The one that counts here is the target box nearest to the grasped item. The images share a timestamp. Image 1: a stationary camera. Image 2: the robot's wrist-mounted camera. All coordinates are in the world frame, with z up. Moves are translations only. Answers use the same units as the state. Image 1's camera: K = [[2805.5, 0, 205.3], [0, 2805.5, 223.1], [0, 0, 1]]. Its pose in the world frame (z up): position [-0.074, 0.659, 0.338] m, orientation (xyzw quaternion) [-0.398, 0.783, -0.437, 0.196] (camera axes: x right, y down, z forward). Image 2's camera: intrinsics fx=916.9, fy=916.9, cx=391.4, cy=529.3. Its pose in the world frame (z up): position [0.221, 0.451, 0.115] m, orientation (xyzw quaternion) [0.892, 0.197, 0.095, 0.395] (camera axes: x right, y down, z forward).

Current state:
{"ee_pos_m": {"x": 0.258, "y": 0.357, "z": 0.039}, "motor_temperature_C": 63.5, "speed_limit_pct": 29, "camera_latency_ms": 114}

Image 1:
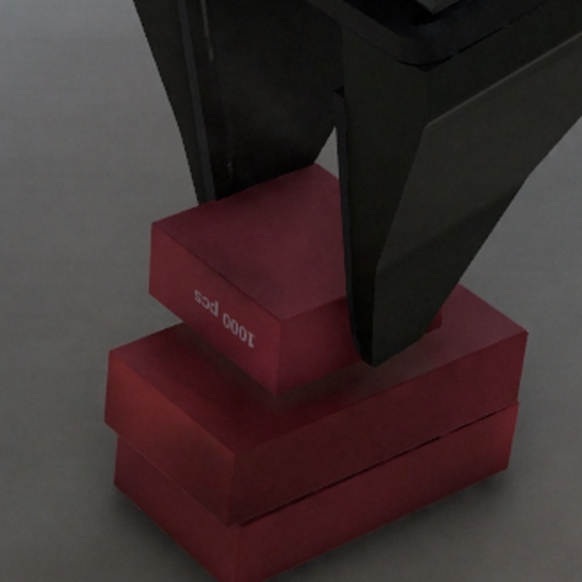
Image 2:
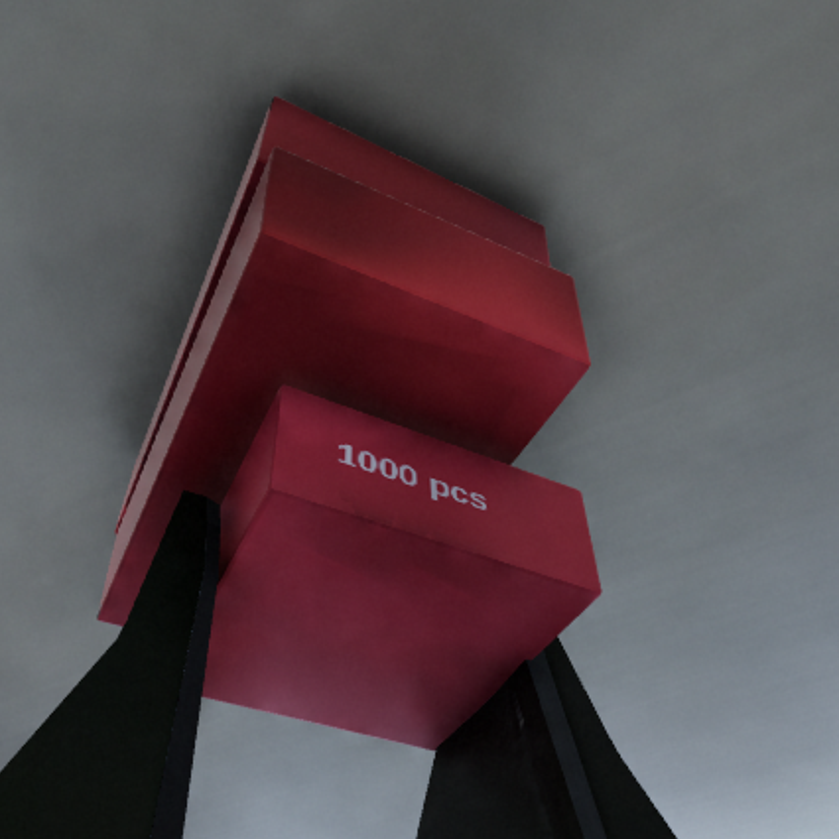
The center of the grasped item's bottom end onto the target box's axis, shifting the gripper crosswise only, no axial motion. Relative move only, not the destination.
{"x": -0.009, "y": 0.000, "z": 0.000}
